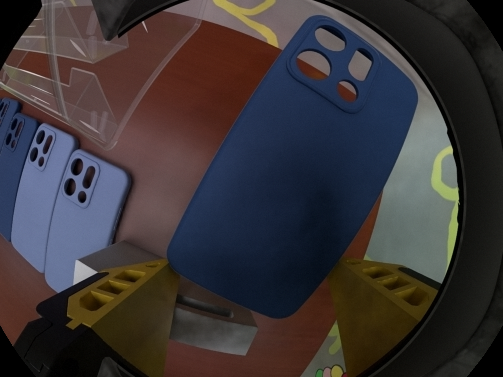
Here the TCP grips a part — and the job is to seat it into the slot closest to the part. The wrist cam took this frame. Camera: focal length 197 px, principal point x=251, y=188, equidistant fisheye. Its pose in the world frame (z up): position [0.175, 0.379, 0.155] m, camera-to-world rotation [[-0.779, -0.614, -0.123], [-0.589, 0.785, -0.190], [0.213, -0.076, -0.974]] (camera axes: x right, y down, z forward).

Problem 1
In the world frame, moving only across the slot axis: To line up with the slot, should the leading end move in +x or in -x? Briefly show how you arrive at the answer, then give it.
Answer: Move right ≈ -27.2 mm, along [-0.95, -0.29, 0.10]
Move away from the camera ≈ 8.0 mm, along [-0.09, -0.03, -1.00]
x: -27.2 × -0.95 + 8.0 × -0.09 = 25.1 mm
So: +x
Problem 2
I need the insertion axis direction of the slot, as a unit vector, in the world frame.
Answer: [-0.29, 0.96, 0.00]
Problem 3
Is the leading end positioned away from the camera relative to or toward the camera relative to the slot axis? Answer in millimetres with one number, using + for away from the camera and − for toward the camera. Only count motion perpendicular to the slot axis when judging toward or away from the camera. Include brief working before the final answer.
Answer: Leading end at x=225, y=294, slot at x=171, y=296
Gap along the axis ≈ 16.2 mm
Pushed straight in, it lands at x=216, y=319
Its miss has a component of 6.8 px toward the camera
Scale that way ≈ 0.85 px/mm
Offset = 6.8 / 0.85 = 8.0 mm
So: -8.0
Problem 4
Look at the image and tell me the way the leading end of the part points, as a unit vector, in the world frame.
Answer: [-0.14, 0.95, -0.28]
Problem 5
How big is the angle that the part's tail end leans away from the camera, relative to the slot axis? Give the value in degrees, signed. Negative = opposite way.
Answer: -16
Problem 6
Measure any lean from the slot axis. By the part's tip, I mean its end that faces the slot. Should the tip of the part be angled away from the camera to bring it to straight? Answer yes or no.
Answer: no
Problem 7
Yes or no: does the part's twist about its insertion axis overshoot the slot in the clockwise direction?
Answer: Yes
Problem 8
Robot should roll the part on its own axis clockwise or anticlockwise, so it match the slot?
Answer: anticlockwise
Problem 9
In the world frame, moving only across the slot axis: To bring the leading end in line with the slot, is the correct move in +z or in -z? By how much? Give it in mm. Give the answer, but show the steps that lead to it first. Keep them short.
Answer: Move right ≈ -27.2 mm, along [-0.95, -0.29, 0.10]
Move away from the camera ≈ 8.0 mm, along [-0.09, -0.03, -1.00]
z: -27.2 × 0.1 + 8.0 × -1.0 = -10.7 mm
So: -z, 10.7 mm
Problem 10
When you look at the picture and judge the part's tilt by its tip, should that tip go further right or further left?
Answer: The tip should go further right.
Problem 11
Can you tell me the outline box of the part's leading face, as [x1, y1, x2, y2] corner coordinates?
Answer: [168, 261, 276, 322]
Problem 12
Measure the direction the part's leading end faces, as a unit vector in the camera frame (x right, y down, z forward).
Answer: [-0.51, 0.85, 0.11]
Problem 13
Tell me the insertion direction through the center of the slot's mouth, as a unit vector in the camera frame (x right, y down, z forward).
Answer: [-0.33, 0.93, -0.15]
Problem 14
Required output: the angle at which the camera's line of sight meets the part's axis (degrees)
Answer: 53°
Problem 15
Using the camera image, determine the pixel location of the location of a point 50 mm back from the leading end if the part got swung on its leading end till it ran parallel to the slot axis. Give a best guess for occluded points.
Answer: x=258, y=204
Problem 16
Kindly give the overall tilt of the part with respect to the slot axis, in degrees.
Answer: 19°
